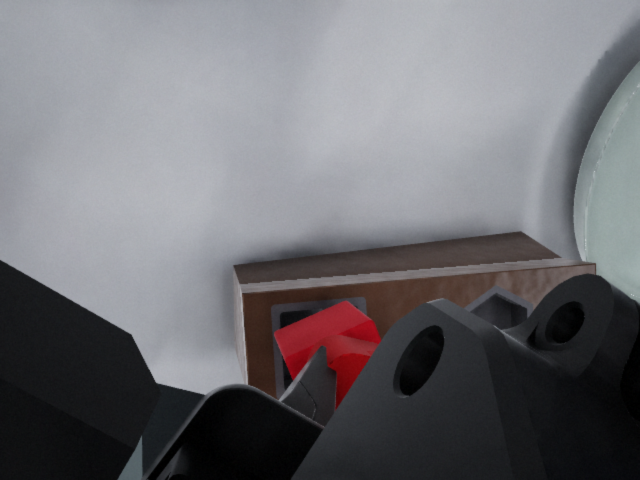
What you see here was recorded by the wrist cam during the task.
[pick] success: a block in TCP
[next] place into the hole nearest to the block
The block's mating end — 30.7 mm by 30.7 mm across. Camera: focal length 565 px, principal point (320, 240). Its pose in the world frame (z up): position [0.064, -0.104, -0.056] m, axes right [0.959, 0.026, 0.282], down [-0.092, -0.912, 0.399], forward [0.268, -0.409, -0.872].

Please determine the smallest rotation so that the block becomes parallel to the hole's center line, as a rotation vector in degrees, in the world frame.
[0, 0, 0]
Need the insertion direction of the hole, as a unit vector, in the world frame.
[0.10, -0.35, -0.93]
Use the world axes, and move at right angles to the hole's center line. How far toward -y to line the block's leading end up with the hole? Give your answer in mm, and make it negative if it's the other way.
0.6
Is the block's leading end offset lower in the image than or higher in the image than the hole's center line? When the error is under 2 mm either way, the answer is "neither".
neither
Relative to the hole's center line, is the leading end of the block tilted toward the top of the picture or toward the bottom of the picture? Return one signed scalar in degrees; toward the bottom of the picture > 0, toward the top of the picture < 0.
0
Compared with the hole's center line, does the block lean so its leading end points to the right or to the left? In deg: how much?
0°
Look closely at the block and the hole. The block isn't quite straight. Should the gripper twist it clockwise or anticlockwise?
clockwise
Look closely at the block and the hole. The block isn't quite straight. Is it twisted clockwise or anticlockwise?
anticlockwise
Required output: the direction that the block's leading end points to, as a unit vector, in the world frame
[0.10, -0.34, -0.93]
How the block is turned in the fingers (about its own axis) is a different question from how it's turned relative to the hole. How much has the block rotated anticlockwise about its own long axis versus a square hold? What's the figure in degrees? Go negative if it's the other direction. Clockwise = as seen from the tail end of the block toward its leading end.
-35
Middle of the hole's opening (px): (321, 348)
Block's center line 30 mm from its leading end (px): (342, 376)
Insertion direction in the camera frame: [-0.17, -0.06, 0.98]
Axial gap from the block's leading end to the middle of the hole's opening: 8.2 mm
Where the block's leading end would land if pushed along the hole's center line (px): (321, 346)
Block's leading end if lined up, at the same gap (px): (325, 353)
